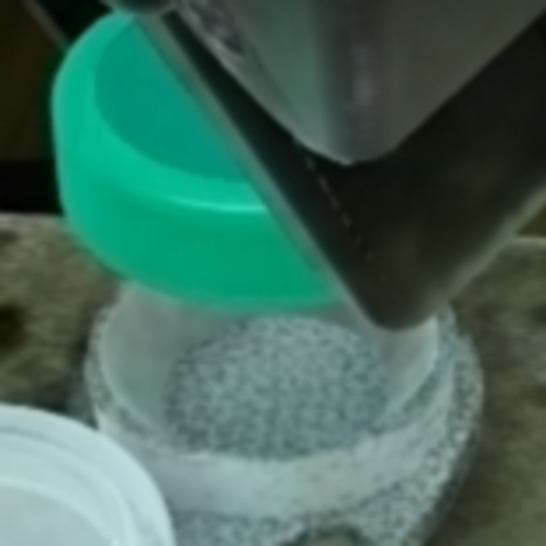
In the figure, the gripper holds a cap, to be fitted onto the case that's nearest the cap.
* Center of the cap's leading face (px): [277, 169]
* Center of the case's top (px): [272, 335]
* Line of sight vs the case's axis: 49°
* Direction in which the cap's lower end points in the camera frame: [-0.09, 0.73, 0.68]
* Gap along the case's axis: 11.8 mm
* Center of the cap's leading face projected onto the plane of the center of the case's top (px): [286, 291]
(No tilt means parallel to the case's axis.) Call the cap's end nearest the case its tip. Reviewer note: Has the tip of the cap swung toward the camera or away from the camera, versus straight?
The tip has swung 3° away from the camera.
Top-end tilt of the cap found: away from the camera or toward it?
The top end is tilted 3° toward the camera.
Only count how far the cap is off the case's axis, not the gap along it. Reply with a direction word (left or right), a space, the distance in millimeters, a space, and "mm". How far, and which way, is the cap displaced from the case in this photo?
right 1.4 mm
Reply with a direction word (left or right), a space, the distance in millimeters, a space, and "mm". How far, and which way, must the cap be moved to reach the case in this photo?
left 1.4 mm
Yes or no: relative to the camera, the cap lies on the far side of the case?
Yes
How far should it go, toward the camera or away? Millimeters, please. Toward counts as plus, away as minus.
+5.1 mm
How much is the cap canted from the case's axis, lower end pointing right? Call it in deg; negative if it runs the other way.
0
